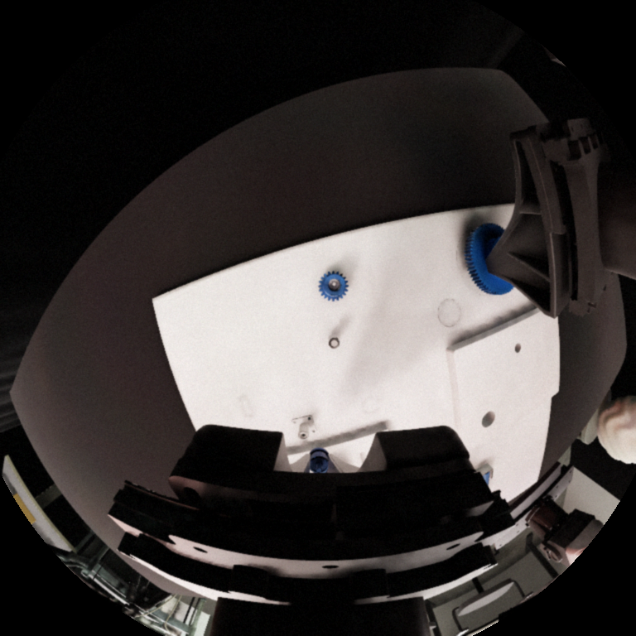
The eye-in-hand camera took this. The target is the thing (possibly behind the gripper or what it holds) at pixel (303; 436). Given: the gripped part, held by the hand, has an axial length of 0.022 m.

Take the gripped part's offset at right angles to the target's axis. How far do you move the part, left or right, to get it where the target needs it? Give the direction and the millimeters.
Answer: 11.6 mm left
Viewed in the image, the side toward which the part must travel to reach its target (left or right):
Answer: Left
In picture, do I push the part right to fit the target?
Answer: No
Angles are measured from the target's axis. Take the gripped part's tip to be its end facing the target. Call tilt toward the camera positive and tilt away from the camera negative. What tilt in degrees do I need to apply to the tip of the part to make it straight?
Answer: +12°
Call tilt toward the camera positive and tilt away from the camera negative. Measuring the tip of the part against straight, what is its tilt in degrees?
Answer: -12°
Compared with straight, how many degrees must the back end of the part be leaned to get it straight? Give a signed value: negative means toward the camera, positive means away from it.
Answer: +12°
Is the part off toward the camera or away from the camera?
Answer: away from the camera
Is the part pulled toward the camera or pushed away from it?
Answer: pushed
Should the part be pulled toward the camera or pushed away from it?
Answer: pulled
